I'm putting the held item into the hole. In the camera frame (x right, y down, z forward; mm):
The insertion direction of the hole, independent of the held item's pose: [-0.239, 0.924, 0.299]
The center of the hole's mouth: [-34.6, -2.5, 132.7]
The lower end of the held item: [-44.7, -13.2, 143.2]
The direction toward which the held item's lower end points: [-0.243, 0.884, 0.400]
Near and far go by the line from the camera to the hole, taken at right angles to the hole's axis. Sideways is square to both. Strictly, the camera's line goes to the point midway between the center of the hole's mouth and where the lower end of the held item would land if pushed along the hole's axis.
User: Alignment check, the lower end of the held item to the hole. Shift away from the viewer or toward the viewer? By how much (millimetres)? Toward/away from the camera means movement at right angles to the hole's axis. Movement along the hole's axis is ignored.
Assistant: 15.5 mm toward
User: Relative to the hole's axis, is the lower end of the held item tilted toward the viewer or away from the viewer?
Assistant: Away
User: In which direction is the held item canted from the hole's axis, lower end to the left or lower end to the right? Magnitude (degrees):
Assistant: 1.1° right
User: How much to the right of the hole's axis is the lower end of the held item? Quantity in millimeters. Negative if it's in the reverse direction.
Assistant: -8.2
